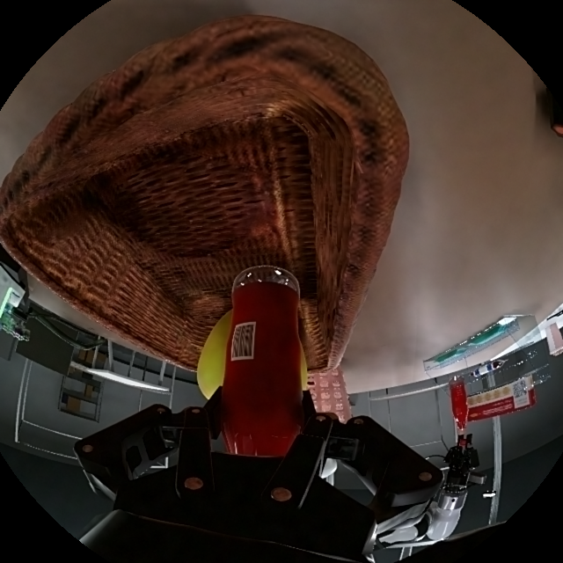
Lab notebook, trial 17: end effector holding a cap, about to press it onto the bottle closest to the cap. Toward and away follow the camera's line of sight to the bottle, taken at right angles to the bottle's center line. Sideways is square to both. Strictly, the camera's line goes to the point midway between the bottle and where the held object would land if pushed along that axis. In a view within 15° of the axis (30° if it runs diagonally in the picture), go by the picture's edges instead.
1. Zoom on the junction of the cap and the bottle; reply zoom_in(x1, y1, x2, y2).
zoom_in(400, 380, 500, 480)
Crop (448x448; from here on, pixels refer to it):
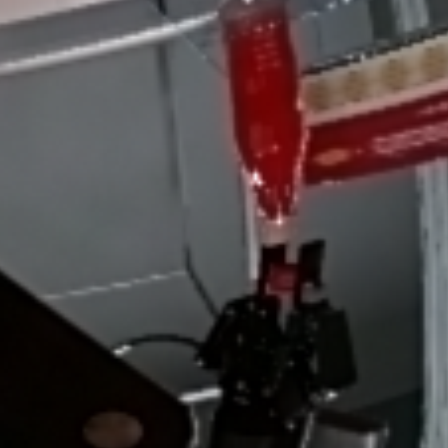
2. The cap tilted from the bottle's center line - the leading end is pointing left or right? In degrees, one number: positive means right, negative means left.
15
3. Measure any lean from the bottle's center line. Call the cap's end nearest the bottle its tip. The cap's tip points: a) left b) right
b
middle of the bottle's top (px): x=279, y=241
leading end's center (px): x=290, y=265
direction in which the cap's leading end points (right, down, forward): [0.23, -0.88, 0.42]
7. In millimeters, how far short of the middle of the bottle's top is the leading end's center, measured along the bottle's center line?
Can't tell exactly from this far: roughly 0 to 53 mm. A closer look would settle it.
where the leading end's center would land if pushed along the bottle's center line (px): x=288, y=240
